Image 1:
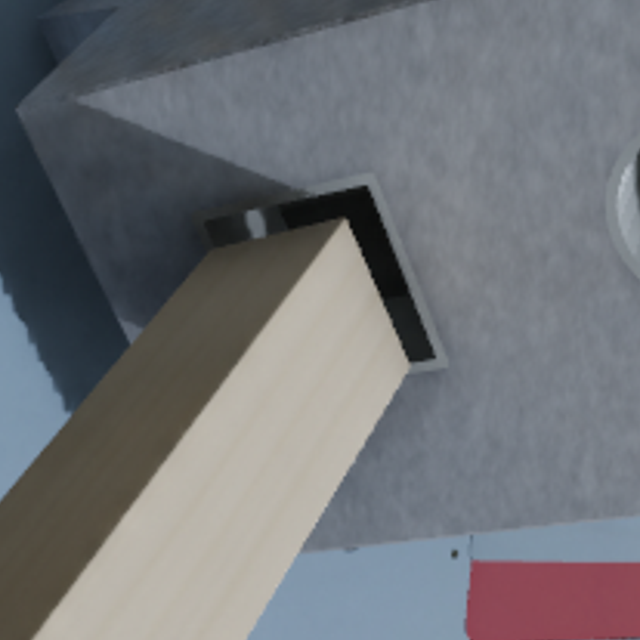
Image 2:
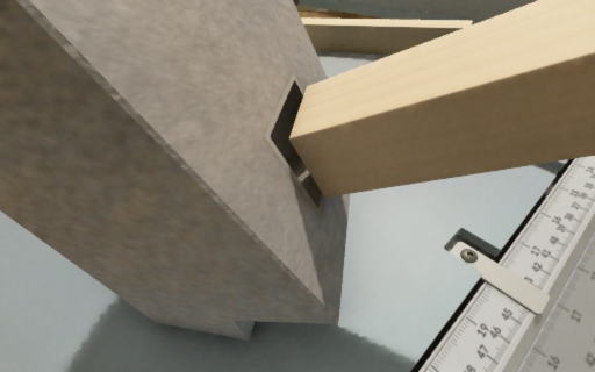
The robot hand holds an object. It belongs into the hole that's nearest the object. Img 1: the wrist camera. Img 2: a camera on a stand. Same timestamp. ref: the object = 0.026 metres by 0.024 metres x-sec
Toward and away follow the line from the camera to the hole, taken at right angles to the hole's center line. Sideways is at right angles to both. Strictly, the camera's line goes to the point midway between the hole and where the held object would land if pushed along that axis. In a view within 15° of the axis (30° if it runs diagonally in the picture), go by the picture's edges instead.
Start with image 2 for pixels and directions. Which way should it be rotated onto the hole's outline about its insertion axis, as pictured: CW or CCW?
CW
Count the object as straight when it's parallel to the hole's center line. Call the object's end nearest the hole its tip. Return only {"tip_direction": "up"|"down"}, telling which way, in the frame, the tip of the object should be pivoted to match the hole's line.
{"tip_direction": "down"}
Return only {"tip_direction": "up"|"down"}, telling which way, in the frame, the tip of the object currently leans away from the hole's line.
{"tip_direction": "up"}
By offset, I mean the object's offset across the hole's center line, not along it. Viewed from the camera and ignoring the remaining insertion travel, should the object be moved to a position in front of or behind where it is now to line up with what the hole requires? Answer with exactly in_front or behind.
in_front
